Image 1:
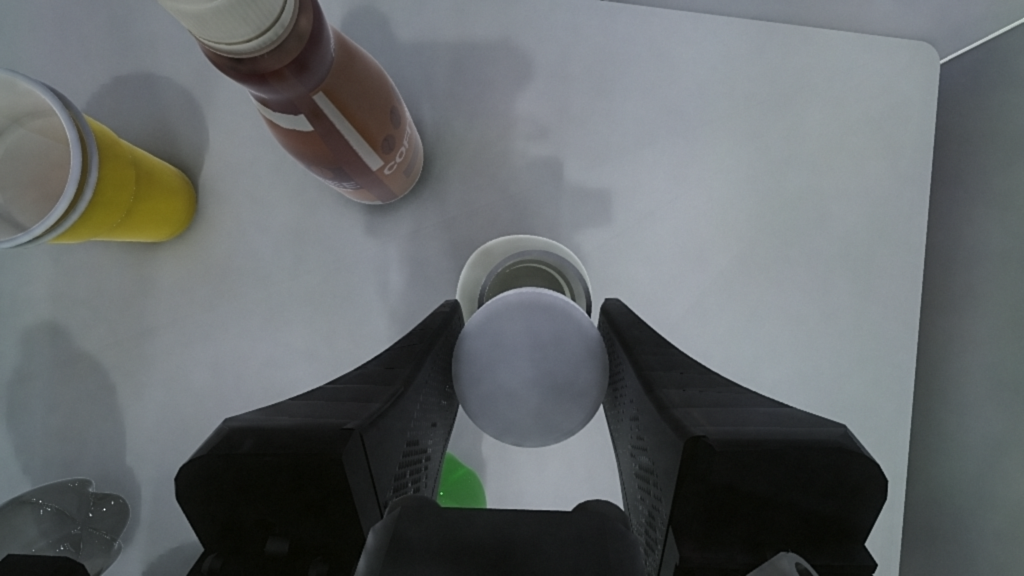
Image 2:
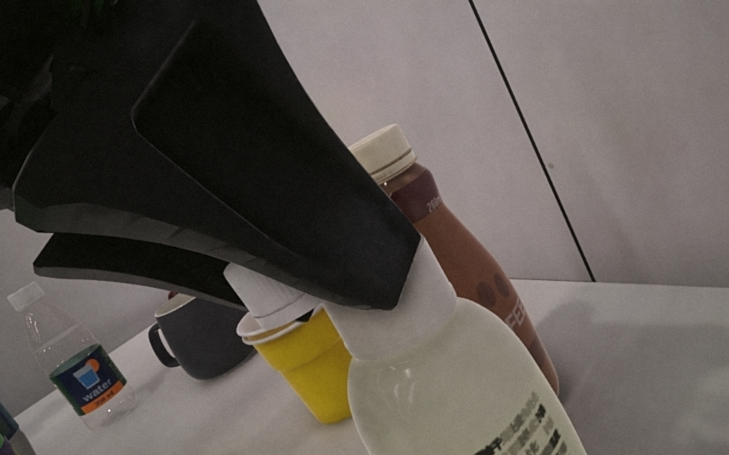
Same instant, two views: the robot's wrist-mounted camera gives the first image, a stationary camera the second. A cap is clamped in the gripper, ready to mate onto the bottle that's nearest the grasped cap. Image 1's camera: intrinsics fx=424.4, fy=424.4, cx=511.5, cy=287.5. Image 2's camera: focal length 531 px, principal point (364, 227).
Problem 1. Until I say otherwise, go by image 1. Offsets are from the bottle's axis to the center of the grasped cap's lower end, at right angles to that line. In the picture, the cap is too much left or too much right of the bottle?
Too much left
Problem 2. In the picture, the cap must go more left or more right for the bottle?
More right
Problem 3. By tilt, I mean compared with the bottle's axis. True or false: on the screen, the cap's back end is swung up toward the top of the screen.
False
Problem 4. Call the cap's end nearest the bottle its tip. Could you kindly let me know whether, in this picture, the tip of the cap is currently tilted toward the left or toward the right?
The tip is tilted toward the right.
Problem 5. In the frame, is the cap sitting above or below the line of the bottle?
Below
